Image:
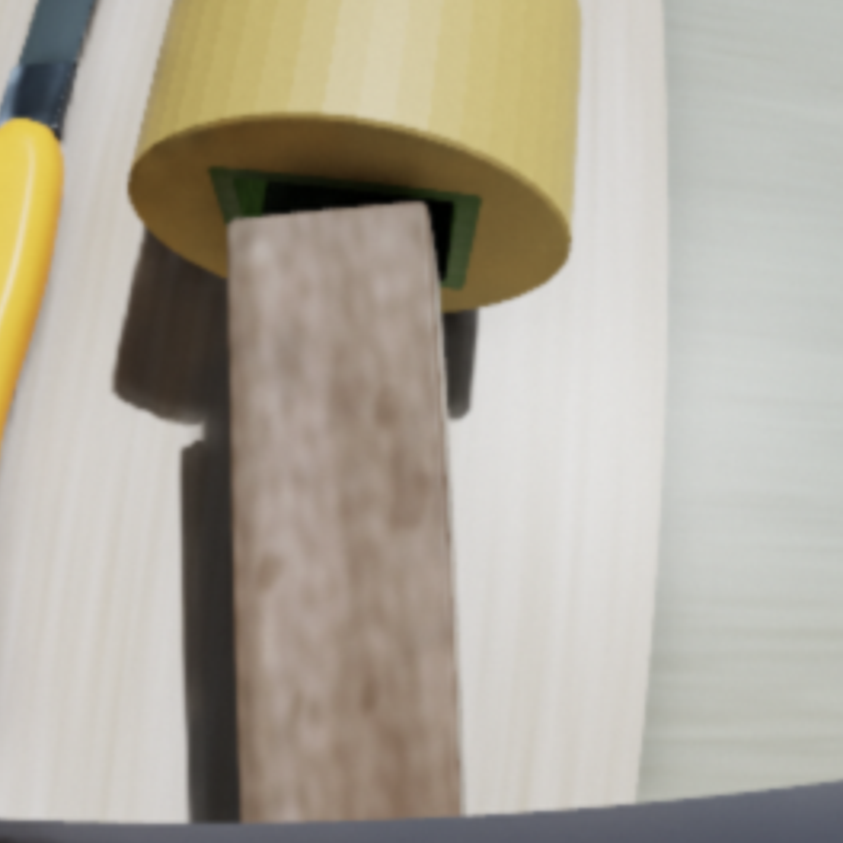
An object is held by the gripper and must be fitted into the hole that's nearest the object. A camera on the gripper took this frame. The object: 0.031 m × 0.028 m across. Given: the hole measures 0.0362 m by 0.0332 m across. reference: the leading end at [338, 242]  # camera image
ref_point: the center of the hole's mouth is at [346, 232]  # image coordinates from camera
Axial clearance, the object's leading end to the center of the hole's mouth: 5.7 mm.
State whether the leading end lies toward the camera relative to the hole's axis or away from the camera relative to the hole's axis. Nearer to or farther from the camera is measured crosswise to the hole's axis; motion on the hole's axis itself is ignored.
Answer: toward
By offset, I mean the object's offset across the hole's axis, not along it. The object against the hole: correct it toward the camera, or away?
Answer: away
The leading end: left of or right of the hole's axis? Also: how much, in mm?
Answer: left, 1.1 mm
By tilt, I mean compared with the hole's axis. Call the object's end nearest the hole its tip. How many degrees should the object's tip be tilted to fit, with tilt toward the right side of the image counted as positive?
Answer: 10°
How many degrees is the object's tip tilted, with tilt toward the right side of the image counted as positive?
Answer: -10°
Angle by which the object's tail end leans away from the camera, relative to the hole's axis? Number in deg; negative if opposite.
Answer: 1
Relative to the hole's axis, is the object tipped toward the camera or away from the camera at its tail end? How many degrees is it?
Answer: away, 1°
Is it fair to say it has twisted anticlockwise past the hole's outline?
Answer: Yes
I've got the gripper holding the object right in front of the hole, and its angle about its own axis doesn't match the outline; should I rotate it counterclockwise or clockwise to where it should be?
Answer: Rotate it 6° clockwise.
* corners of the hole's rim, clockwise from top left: [231, 177], [457, 202], [445, 281], [254, 258]
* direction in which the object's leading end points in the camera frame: [-0.03, -0.98, 0.19]
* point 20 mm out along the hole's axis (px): [330, 340]
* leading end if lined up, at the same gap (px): [342, 262]
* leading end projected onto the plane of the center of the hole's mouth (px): [343, 211]
